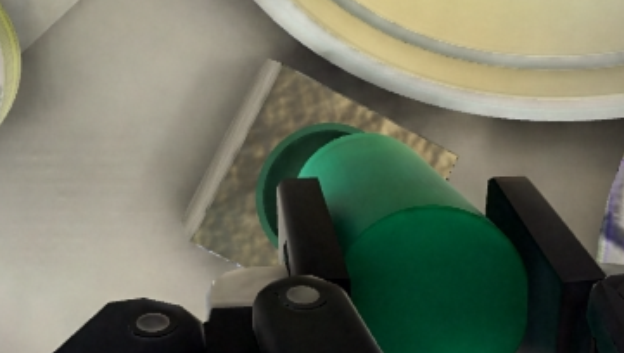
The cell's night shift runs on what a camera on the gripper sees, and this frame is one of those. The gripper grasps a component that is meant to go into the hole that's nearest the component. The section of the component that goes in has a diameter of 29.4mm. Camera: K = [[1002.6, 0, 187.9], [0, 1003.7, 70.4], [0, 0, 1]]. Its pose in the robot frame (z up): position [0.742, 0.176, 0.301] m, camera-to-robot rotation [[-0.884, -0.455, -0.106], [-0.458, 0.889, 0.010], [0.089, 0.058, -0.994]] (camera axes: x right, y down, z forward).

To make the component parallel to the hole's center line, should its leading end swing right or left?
Left
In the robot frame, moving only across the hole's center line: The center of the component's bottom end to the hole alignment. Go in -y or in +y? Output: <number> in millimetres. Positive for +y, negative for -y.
+3.9
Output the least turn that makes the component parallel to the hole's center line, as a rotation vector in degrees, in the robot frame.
[6, -3, 0]
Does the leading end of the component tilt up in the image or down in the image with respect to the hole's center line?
Up
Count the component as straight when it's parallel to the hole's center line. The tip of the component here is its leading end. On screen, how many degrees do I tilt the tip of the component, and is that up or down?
3.5°, down
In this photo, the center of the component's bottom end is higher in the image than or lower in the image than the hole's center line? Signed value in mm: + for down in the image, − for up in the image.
-4.6
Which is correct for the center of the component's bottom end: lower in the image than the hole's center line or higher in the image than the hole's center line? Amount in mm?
4.6 mm higher
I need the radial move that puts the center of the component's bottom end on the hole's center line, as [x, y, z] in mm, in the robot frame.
[-2.4, 3.9, 0.0]
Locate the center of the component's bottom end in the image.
[364, 203]
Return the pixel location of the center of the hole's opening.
[328, 196]
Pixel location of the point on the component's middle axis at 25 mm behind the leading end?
[387, 238]
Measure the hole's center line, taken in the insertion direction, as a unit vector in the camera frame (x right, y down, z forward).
[-0.09, -0.06, 0.99]
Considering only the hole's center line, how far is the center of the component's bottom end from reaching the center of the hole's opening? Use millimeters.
33.0 mm
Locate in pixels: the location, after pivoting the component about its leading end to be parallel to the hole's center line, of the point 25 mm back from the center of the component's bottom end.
[400, 229]
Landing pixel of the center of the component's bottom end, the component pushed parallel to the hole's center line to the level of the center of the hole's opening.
[327, 176]
